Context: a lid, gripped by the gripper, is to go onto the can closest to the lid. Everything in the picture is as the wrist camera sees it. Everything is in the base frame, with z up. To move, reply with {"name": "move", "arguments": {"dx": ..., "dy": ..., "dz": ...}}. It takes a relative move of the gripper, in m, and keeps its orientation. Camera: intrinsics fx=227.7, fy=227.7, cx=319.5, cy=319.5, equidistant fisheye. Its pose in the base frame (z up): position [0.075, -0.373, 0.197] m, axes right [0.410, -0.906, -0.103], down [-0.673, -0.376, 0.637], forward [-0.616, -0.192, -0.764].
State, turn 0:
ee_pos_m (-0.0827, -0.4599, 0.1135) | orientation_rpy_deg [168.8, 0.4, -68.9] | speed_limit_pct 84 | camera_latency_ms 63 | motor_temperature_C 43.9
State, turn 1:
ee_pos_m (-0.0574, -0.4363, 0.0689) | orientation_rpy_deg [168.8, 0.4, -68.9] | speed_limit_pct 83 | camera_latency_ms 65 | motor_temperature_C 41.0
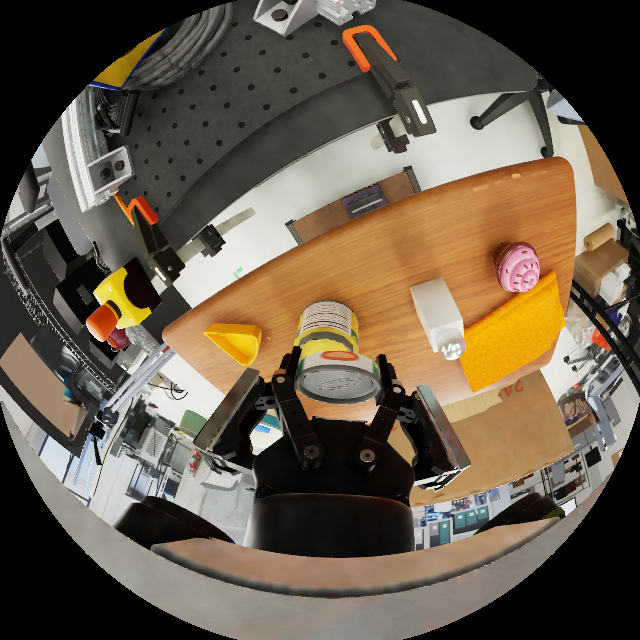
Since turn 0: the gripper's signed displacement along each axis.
(0.0253, 0.0236, -0.0446)

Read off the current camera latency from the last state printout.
65 ms
